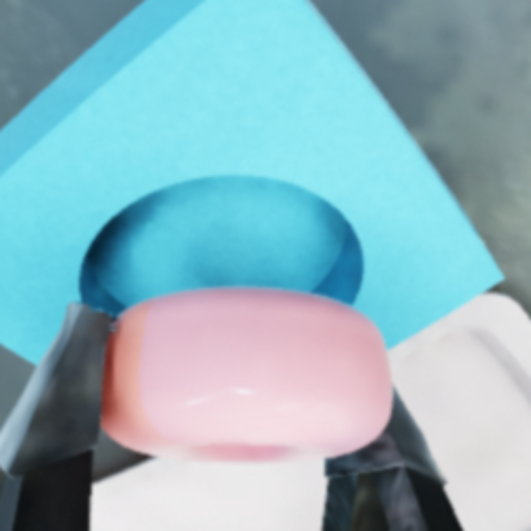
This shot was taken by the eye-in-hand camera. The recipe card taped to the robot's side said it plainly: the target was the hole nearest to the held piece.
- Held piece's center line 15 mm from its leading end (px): [242, 397]

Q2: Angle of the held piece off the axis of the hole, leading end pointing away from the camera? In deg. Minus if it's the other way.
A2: -21

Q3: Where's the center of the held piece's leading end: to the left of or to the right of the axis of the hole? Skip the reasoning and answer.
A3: Right
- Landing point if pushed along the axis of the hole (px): [238, 293]
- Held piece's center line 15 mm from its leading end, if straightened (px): [252, 385]
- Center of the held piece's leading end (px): [243, 327]

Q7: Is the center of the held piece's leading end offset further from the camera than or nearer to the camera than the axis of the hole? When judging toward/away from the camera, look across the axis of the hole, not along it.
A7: Further

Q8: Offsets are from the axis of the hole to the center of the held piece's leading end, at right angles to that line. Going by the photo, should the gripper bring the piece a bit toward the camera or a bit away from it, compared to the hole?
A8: A bit toward the camera, 1.0 mm.
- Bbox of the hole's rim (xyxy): [79, 175, 363, 376]
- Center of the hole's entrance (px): [223, 292]
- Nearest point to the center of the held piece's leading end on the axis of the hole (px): [228, 326]
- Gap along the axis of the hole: 0.0097 m

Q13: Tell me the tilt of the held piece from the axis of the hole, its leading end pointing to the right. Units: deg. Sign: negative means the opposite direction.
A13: 9

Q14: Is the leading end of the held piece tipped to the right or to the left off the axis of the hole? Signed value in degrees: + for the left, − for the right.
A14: -9
